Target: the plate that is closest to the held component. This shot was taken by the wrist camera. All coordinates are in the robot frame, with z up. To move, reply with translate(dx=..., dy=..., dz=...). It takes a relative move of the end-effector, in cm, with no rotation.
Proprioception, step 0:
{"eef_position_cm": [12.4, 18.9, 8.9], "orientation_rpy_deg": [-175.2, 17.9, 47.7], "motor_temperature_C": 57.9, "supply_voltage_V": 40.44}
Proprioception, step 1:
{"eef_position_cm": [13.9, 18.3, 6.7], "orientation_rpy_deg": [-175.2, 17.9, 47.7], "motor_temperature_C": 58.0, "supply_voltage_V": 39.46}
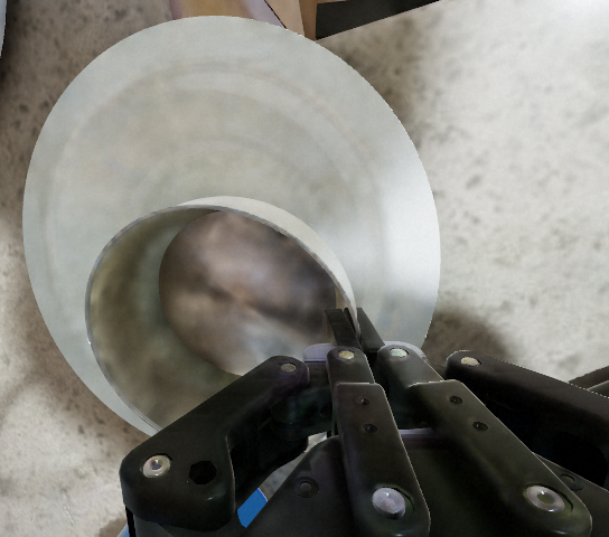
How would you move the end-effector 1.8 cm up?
translate(dx=0.0, dy=0.0, dz=1.8)

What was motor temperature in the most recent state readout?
58.0 C

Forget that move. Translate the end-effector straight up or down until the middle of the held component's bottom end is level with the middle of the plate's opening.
translate(dx=0.0, dy=0.0, dz=-1.9)

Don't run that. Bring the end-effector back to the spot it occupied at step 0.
translate(dx=-1.5, dy=0.6, dz=2.2)
